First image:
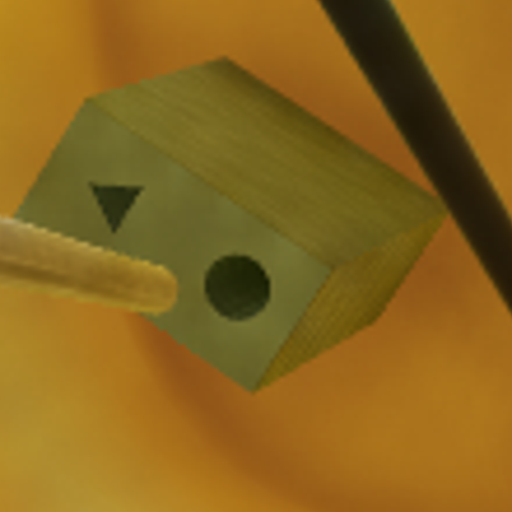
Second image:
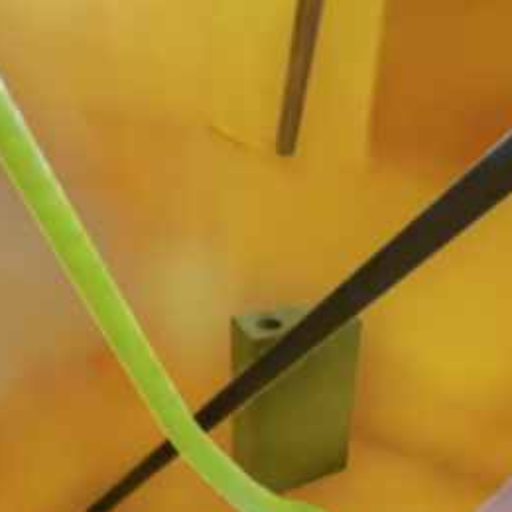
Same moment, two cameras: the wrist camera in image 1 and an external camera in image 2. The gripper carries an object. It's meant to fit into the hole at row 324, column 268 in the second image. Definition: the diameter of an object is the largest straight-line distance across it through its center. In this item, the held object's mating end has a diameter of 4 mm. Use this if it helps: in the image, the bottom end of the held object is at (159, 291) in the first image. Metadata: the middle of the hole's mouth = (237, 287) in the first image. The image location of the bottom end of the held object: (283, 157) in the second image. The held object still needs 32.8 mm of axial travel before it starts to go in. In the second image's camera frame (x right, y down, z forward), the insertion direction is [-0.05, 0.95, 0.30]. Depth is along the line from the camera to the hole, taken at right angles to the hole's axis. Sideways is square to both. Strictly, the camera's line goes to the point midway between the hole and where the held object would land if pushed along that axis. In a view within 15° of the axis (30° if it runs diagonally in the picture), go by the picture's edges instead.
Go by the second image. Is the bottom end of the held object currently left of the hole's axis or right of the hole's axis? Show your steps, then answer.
Leading end at (283, 157), hole at (268, 324)
Gap along the axis ≈ 32.8 mm
Pushed straight in, it lands at (277, 337)
Its miss has a component of 8.9 px right
Scale that way ≈ 5.02 px/mm
Offset = 8.9 / 5.02 = 1.8 mm
=> Right
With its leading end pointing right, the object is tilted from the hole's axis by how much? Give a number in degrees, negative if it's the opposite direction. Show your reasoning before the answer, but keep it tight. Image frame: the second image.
Leading end at (283, 157)
10 mm back along its center line: (294, 91)
If it were straight, that would be at (285, 91)
The difference has a component of 9.0 px right
At about 6.4 px/mm, that's 9.0 / 6.4 = 1.4 mm
Its back end leans asin(1.4 / 10) = 8° that way, so its leading end points left
=> -8
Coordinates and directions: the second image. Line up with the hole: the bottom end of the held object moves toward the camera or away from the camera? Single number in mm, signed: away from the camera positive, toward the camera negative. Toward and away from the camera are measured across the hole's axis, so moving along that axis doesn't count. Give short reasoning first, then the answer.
The second image: leading end at (283, 157), hole at (268, 324)
The first image: leading end at (159, 291), hole at (237, 287)
Let g be the gap along the axis, d the offset away from the second image's camera, and s the offset to the right in the second image
s ≈ 1.8 mm
In the second image it looks 27.6 mm out along the axis: 0.92 g + 0.4 d = 27.6
In the first image it looks 5.2 mm out along the axis: 0.33 g + 0.94 d + 0.08 s = 5.2
Solving: g = 32.6 mm, d = -6.1 mm
=> 6.1
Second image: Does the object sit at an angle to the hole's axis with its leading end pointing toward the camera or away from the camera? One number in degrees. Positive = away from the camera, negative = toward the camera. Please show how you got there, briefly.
Leading end at (283, 157)
10 mm back along its center line: (294, 91)
If it were straight, that would be at (285, 91)
The difference has a component of 2.0 px toward the camera
At about 1.15 px/mm, that's 2.0 / 1.15 = 1.7 mm
Its back end leans asin(1.7 / 10) = 10° that way, so its leading end points away from the camera
=> 10
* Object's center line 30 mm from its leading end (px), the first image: (49, 263)
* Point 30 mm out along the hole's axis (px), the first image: (119, 345)
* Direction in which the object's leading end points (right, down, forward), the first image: [0.42, 0.13, 0.90]
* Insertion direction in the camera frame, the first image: [0.49, -0.09, 0.87]
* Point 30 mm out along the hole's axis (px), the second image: (272, 173)
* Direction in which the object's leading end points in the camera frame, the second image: [-0.21, 0.87, 0.45]
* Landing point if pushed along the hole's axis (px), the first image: (286, 232)
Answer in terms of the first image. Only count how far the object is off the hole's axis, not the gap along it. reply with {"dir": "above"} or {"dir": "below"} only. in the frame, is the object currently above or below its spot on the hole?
{"dir": "above"}
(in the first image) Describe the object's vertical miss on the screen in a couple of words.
Too far up
